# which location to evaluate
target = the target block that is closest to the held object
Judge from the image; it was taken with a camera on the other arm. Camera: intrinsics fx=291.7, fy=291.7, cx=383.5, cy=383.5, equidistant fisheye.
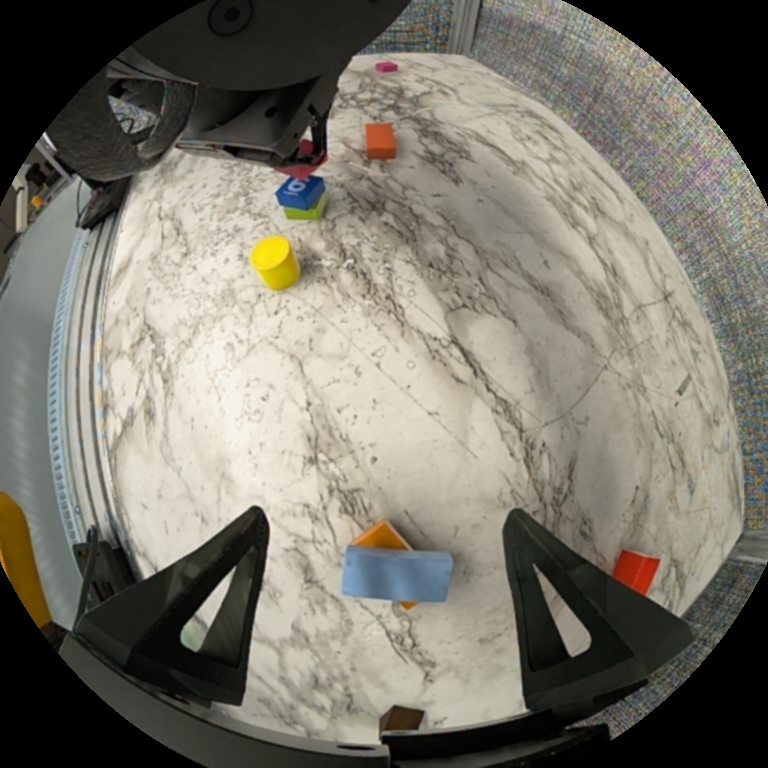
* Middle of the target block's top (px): (298, 184)
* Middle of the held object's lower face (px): (300, 164)
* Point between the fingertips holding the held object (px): (303, 153)
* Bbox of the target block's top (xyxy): [273, 171, 323, 198]
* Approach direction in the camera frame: [-0.01, 0.21, 0.98]
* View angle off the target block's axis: 54°
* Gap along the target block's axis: 2.02 cm
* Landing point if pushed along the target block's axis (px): (305, 183)
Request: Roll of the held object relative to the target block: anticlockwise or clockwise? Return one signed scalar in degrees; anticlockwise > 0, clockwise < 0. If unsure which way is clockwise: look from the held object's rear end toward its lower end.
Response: -9
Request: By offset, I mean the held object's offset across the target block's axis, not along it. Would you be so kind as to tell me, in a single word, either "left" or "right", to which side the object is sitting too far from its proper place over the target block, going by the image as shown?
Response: right
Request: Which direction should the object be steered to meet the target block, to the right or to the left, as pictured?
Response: It should be steered to the left.
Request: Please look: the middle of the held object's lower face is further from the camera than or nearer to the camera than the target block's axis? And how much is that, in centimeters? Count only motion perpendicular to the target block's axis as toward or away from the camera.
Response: Nearer, 0.19 cm
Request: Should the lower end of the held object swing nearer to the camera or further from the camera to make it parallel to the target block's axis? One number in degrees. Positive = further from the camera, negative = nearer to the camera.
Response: -5
